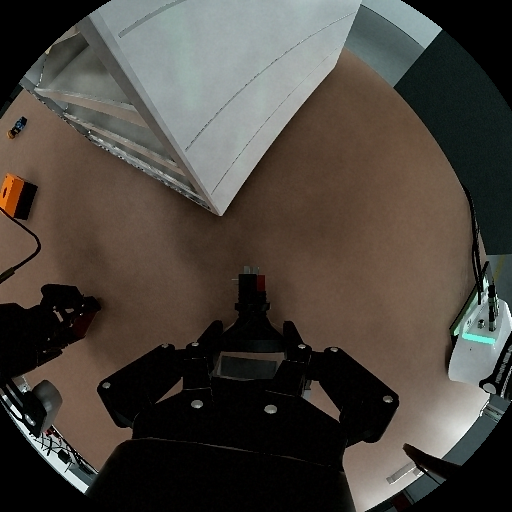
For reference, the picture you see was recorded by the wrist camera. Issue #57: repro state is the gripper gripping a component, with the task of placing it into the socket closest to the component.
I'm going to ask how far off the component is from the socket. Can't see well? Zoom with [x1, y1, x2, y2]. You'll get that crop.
[160, 250, 320, 410]
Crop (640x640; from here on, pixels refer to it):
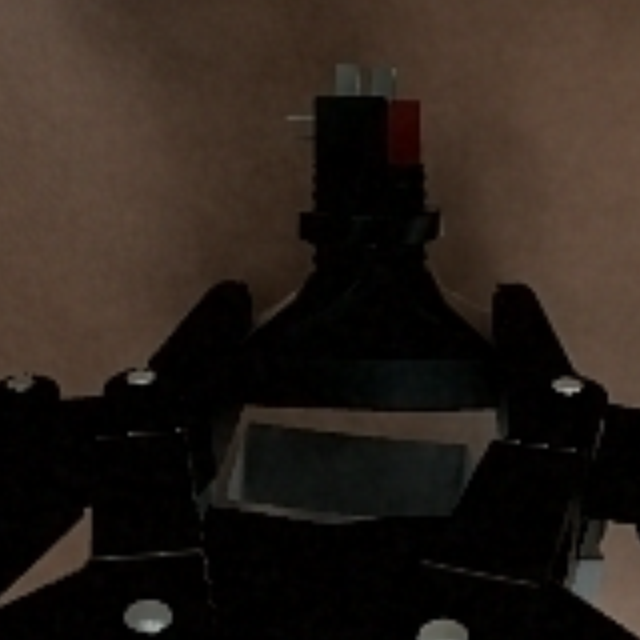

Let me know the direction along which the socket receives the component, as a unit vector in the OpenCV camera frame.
[-0.13, 0.99, -0.03]

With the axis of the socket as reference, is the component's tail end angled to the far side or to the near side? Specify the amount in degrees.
4° to the far side

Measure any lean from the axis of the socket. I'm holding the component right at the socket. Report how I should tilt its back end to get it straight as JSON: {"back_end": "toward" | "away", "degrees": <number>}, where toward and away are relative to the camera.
{"back_end": "toward", "degrees": 4}

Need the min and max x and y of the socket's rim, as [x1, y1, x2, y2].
[225, 420, 491, 524]

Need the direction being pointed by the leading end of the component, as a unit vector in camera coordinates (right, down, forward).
[0.01, 0.99, -0.11]

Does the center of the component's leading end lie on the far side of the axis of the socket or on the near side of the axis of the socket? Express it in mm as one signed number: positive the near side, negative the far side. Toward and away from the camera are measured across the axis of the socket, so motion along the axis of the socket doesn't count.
0.0

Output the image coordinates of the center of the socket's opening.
[358, 472]

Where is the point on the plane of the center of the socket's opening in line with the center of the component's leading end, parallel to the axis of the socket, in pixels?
[358, 472]

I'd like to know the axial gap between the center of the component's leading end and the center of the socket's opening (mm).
21.9

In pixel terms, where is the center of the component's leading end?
[371, 381]

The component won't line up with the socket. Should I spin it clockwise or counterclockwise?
Spin it 6° counterclockwise.

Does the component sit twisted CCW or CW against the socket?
It sits twisted 6° CW.

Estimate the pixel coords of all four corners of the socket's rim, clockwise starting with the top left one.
[247, 420], [468, 444], [491, 524], [225, 498]

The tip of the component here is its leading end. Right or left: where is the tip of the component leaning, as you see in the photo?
right
